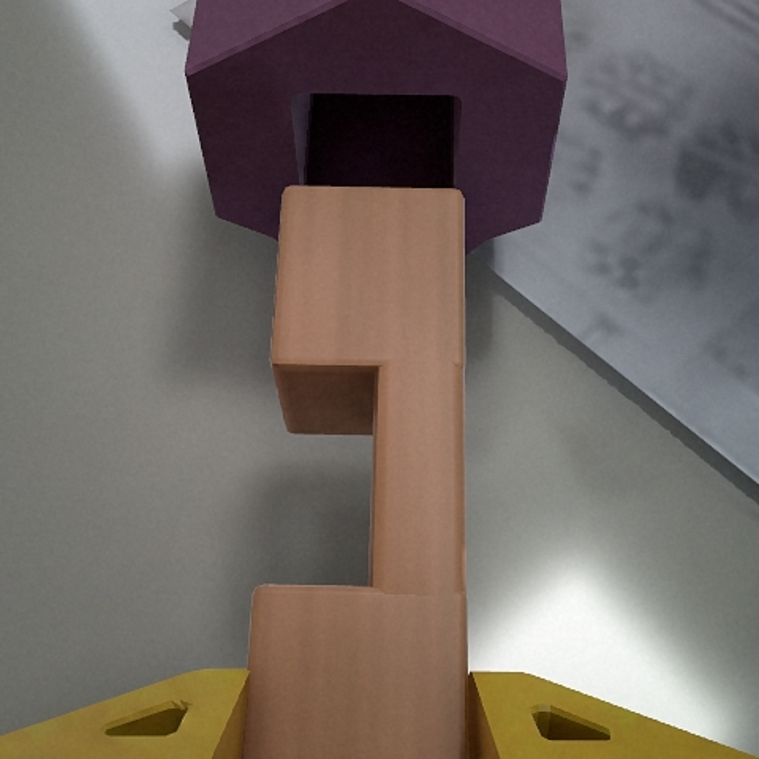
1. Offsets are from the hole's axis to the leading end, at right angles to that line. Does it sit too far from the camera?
No.

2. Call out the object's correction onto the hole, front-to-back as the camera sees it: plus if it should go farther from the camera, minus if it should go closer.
+6.8 mm

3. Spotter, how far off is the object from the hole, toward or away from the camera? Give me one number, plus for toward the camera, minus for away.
+6.8 mm

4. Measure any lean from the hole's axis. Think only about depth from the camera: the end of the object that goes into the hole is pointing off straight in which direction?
Toward the camera

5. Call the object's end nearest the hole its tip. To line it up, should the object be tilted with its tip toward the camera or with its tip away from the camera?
Tilt it 7° with its tip away from the camera.
